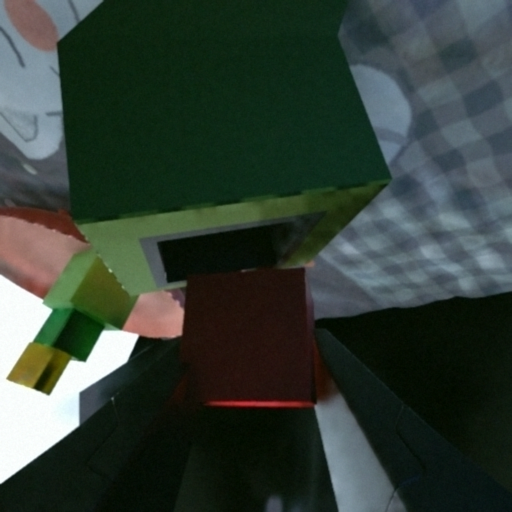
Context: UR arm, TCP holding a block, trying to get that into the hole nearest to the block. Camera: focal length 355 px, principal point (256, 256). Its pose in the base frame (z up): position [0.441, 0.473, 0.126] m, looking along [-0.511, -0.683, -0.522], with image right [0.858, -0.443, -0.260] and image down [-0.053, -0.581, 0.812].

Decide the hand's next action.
Tilt the block's back end 14 degrees right and 8 degrees away from the camera, pivoting on its leading end. Roll it 22 degrees clockwise, as seen from its back end. Shift the block 5 mm left and 15 mm toward the camera. Then guide it straight in.
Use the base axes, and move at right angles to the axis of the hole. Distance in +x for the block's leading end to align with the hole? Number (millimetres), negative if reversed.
3
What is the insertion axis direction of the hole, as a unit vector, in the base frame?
[-0.29, 0.45, -0.85]
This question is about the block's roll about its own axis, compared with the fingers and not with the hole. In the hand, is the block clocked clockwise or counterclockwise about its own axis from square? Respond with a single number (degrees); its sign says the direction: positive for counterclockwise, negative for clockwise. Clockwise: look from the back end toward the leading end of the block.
11
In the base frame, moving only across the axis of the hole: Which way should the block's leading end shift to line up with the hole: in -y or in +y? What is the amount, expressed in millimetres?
+y, 14 mm
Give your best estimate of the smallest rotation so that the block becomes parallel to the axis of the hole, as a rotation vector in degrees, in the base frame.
[13, 9, 0]
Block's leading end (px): (256, 290)
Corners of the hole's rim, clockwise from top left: (156, 241), (310, 218), (277, 263), (167, 283)
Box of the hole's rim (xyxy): [156, 218, 310, 283]
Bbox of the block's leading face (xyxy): [187, 266, 313, 307]
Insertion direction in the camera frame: [-0.23, -0.93, 0.28]
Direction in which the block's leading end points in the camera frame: [0.01, -0.91, 0.41]
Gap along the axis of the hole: 7 mm
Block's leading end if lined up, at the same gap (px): (235, 283)
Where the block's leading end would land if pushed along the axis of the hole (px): (251, 266)
